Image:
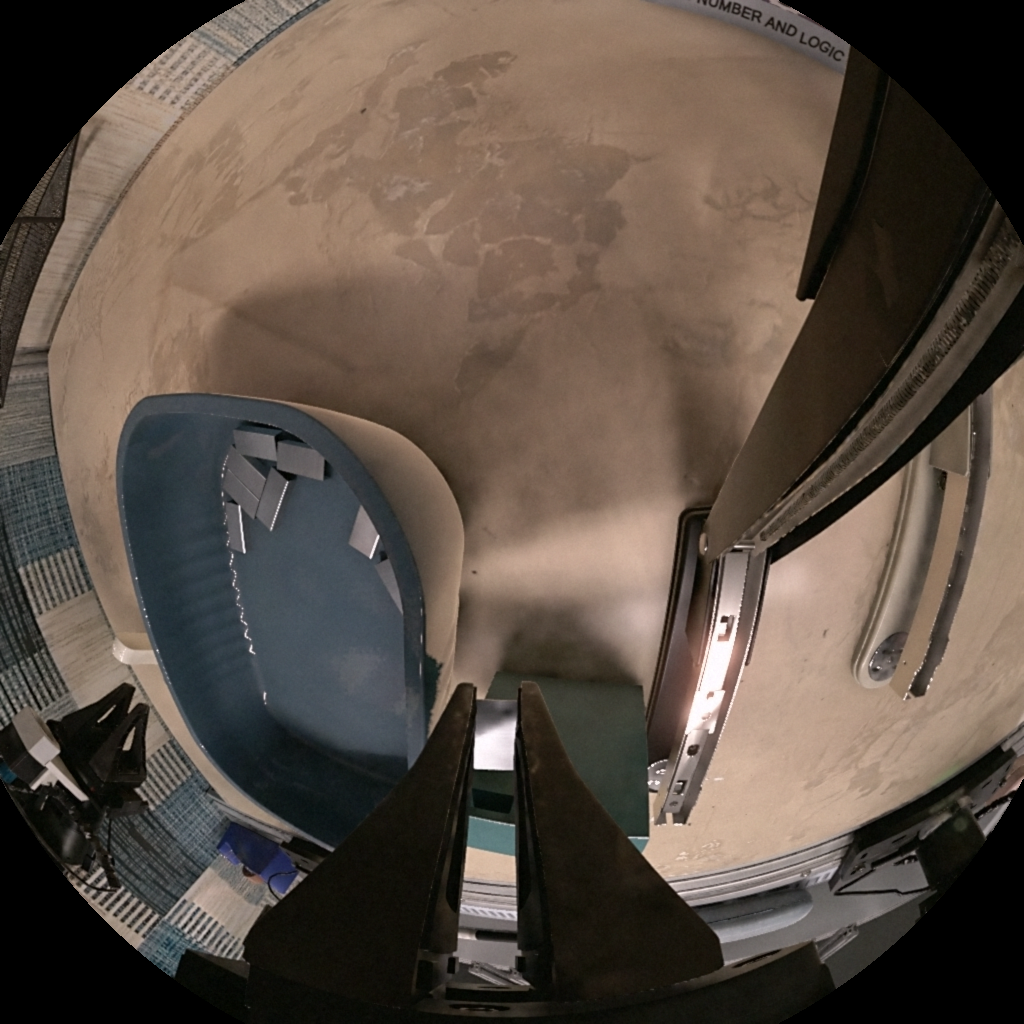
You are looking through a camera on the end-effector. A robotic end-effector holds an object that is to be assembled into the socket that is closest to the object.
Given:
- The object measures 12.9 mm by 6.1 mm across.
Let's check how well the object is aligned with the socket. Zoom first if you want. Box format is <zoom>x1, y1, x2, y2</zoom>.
<zoom>400, 660, 590, 850</zoom>
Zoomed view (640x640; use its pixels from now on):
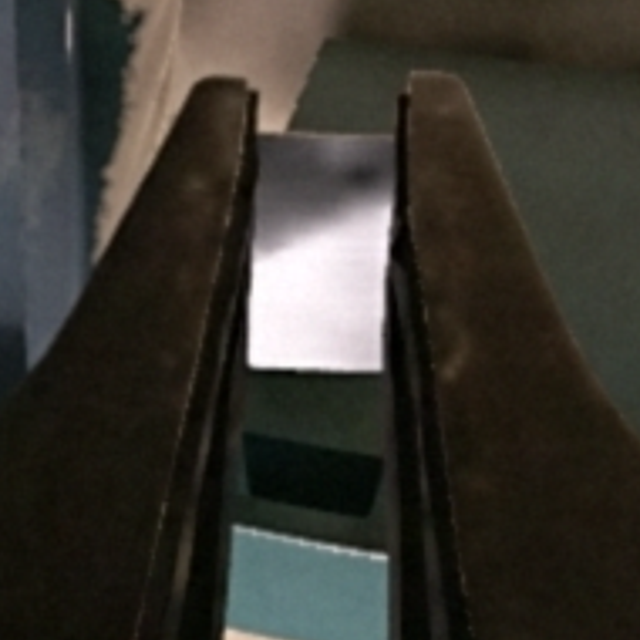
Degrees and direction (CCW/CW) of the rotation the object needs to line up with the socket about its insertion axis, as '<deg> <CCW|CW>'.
14 CW
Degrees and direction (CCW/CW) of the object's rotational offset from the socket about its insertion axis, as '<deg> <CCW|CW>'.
14 CCW
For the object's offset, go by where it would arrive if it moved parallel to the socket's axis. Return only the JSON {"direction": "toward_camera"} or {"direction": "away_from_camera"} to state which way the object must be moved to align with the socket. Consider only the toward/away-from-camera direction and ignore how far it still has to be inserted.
{"direction": "toward_camera"}
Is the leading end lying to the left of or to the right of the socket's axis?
Right
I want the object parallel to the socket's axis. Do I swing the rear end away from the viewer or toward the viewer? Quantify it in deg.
5° toward
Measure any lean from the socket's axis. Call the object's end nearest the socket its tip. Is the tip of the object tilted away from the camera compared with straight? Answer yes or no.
no
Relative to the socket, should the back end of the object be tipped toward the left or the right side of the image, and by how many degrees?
Toward the left side, 4 degrees
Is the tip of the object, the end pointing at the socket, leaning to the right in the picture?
No
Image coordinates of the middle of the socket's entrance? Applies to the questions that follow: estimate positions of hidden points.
[302, 474]
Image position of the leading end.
[320, 344]
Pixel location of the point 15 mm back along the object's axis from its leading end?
[326, 222]
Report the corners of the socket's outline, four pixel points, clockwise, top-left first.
[240, 430], [387, 458], [369, 519], [217, 488]
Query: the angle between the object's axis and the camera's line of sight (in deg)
43
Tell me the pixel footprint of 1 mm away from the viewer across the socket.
8.3
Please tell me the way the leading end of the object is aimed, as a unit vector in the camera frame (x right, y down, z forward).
[-0.05, 0.98, 0.18]
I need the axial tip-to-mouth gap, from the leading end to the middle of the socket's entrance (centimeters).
1.69
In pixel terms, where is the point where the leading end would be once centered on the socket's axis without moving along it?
[295, 373]
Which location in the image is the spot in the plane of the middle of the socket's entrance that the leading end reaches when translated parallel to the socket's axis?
[325, 446]
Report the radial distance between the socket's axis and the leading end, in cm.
0.41
